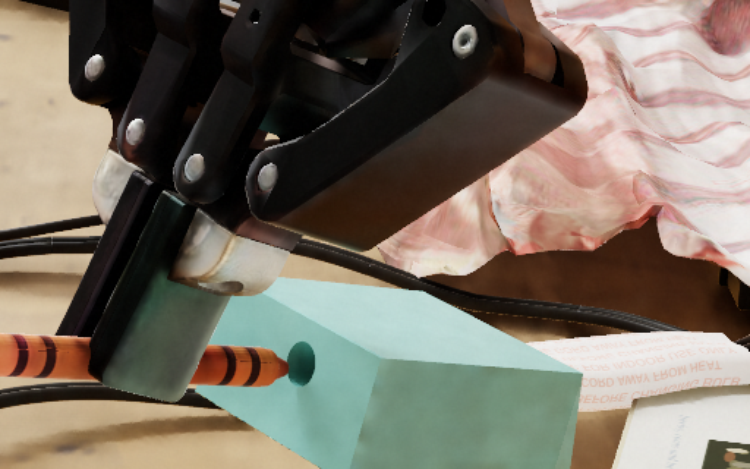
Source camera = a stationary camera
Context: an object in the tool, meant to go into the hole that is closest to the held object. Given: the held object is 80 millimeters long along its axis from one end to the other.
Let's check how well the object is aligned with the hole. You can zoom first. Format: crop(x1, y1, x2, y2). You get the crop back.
crop(140, 239, 370, 469)
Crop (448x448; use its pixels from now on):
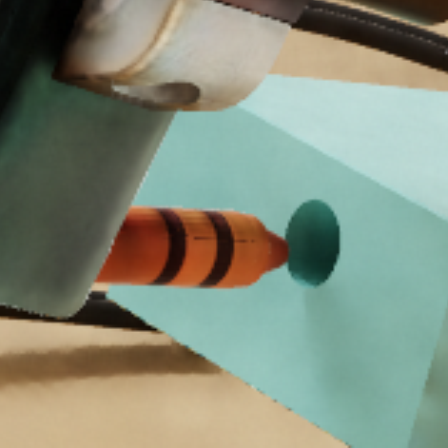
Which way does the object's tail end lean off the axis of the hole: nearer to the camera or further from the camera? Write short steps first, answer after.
If it were straight, the object would be seen about 50° from end-on
It's seen about 46° from end-on
Its tail end leans 50 - 46 = 4° nearer to the camera, so its leading end points further from the camera
So: Nearer
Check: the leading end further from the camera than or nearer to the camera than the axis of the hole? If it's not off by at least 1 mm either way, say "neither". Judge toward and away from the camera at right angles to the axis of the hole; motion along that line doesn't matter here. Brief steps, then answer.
Leading end at [280, 252], hole at [312, 243]
Gap along the axis ≈ 2.0 mm
Pushed straight in, it lands at [295, 253]
Its miss has a component of 16.4 px further from the camera
Scale that way ≈ 6.28 px/mm
Offset = 16.4 / 6.28 = 2.6 mm
So: Further
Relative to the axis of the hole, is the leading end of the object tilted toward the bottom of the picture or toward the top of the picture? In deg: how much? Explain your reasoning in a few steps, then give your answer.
Leading end at [280, 252]
20 mm back along its center line: [136, 245]
If it were straight, that would be at [129, 241]
The difference has a component of 2.9 px toward the bottom of the picture
At about 9.95 px/mm, that's 2.9 / 9.95 = 0.3 mm
Its tail end leans asin(0.3 / 20) = 1° that way, so its leading end points toward the top of the picture
So: 1° up
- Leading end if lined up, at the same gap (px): [297, 242]
